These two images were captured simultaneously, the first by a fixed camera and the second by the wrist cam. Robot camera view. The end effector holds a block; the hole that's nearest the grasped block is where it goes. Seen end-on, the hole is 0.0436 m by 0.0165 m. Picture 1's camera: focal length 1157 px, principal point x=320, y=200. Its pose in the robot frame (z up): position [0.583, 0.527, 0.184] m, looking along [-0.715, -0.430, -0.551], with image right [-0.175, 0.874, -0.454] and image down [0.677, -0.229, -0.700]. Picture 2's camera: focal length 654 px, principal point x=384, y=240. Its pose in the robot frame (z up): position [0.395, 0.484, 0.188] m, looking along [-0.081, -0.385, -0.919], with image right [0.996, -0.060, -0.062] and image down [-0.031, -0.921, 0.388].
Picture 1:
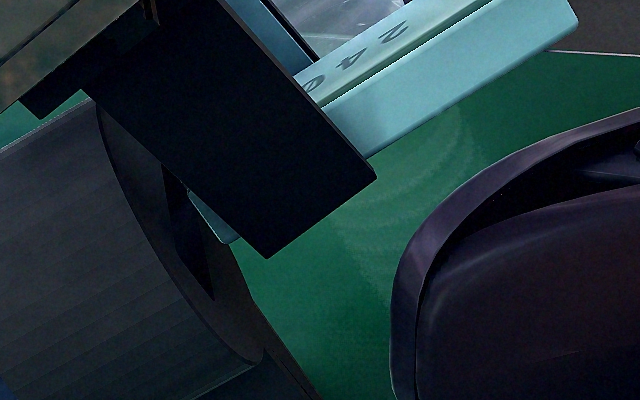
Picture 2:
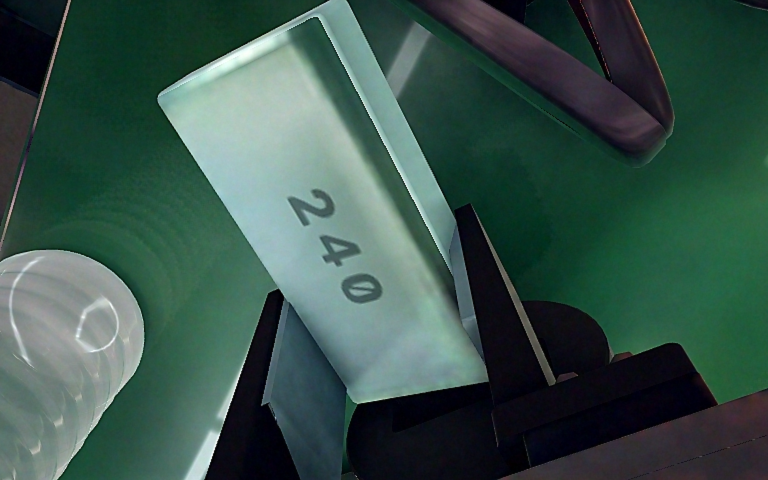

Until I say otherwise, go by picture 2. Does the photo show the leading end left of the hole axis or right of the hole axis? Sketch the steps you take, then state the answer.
Leading end at x=433, y=373, hole at x=468, y=384
Gap along the axis ≈ 7.8 mm
Pushed straight in, it lands at x=446, y=396
Its miss has a component of 25.0 px left
Scale that way ≈ 3.9 px/mm
Offset = 25.0 / 3.9 = 6.4 mm
=> left

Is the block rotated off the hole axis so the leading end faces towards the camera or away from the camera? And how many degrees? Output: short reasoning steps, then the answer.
Leading end at x=433, y=373
50 mm back along its center line: x=339, y=209
If it were straight, that would be at x=336, y=206
The difference has a component of 3.5 px towards the camera
At about 1.09 px/mm, that's 3.5 / 1.09 = 3.2 mm
Its tail end leans asin(3.2 / 50) = 4° that way, so its leading end points away from the camera
=> away, 4°

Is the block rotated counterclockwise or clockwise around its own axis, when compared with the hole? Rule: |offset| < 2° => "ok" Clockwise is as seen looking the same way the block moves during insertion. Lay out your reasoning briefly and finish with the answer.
Across its leading end, its midline runs from x=362, y=386 to x=512, y=358
Matched to the hole, that would run from x=358, y=401 to x=512, y=343
So it's rolled about 16° clockwise
=> clockwise

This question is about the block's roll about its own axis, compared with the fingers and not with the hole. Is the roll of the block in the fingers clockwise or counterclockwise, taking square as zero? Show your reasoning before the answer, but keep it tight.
Across its leading end, its midline runs from x=362, y=386 to x=512, y=358
Square in the fingers, that would run from x=358, y=401 to x=512, y=343
So it's rolled about 15° clockwise
=> clockwise
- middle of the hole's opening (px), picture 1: x=185, y=224
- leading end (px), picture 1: x=208, y=189
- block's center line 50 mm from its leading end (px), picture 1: x=391, y=75
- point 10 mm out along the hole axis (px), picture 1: x=223, y=203
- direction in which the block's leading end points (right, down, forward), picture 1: [-0.84, 0.52, 0.15]
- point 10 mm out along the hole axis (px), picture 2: x=451, y=354
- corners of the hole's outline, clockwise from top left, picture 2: x=394, y=394, x=543, y=335, x=554, y=372, x=391, y=434
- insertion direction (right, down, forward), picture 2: [0.46, 0.83, 0.32]
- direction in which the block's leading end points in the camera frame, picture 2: [0.45, 0.81, 0.38]
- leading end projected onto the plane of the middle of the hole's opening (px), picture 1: x=180, y=206
